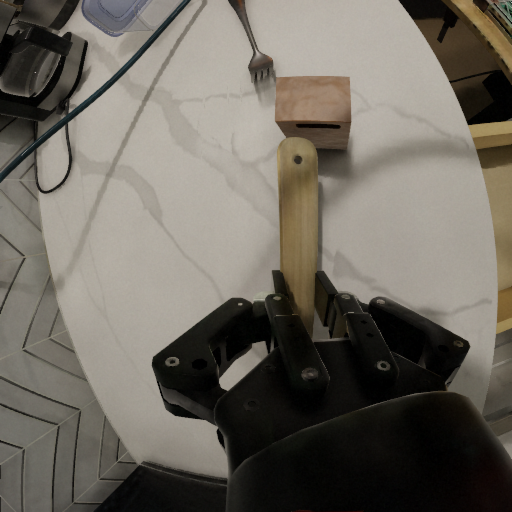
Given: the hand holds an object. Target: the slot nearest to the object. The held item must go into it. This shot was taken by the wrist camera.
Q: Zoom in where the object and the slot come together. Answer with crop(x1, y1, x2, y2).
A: crop(180, 70, 370, 260)
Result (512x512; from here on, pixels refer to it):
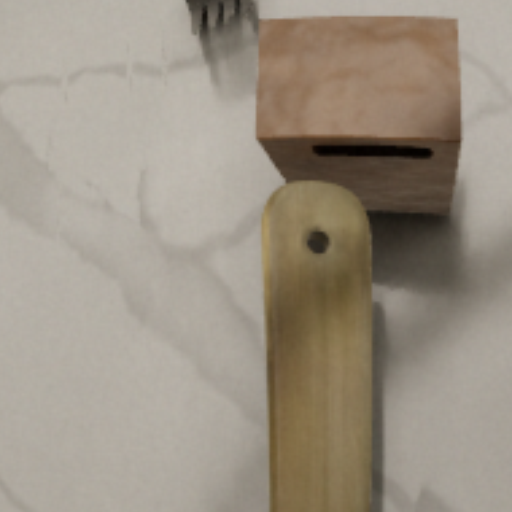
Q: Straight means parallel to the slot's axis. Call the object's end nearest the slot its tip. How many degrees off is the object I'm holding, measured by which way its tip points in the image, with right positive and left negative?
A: -4°
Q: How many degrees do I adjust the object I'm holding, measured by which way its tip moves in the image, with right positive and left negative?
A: 4°
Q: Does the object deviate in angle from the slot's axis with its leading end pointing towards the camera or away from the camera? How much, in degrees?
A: away, 6°
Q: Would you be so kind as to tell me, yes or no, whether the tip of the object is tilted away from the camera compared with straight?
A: Yes
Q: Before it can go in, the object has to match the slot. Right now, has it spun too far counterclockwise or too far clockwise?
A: clockwise
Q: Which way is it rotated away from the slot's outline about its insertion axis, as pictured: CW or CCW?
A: CW
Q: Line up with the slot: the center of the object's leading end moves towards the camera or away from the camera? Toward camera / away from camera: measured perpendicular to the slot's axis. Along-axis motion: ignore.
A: towards
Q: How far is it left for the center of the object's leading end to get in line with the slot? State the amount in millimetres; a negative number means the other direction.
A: -14.5
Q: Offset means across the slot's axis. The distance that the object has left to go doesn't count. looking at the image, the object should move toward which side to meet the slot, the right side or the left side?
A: the right side
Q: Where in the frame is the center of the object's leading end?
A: (314, 183)
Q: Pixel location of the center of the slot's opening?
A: (372, 150)
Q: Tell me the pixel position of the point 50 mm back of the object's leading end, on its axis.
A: (317, 369)
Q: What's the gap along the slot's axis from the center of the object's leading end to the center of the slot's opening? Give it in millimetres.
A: 6.4 mm
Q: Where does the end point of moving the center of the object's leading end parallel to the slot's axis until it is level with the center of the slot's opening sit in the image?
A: (314, 160)
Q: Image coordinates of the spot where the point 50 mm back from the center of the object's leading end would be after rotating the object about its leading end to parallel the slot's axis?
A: (305, 370)
